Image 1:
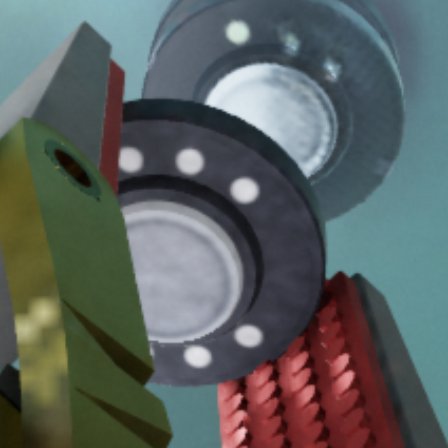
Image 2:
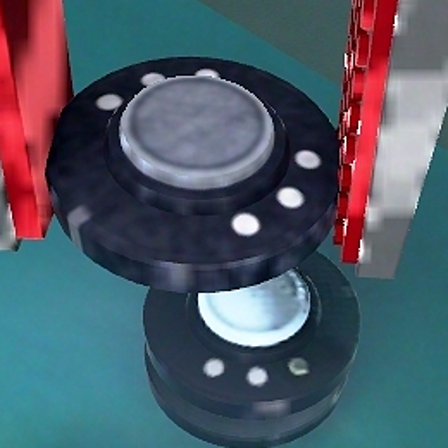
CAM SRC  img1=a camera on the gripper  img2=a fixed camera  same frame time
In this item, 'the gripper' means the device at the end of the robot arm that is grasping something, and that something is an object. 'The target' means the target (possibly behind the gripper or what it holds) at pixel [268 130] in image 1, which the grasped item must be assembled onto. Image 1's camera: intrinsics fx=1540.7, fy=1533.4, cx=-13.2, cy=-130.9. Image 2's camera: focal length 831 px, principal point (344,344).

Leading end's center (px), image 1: (171,233)
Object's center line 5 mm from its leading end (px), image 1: (166,255)
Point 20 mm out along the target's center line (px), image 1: (260,201)
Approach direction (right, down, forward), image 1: [0.22, -0.28, 0.93]
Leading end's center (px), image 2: (199,181)
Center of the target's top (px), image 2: (254,293)
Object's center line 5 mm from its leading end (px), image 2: (198,152)
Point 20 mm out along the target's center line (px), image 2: (259,206)
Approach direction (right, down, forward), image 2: [-0.12, 0.57, 0.81]
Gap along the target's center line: 30.1 mm
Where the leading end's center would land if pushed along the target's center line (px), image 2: (204,322)
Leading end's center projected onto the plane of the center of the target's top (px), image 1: (195,123)

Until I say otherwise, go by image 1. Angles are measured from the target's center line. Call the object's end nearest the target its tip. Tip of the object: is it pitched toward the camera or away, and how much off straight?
Toward, 2°

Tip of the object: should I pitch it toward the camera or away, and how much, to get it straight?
Away, 2°

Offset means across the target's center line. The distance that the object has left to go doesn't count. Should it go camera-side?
Yes.

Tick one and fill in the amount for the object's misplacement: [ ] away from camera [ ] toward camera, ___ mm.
Away from camera, 1.0 mm

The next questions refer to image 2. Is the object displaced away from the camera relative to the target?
No

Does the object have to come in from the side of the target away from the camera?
No
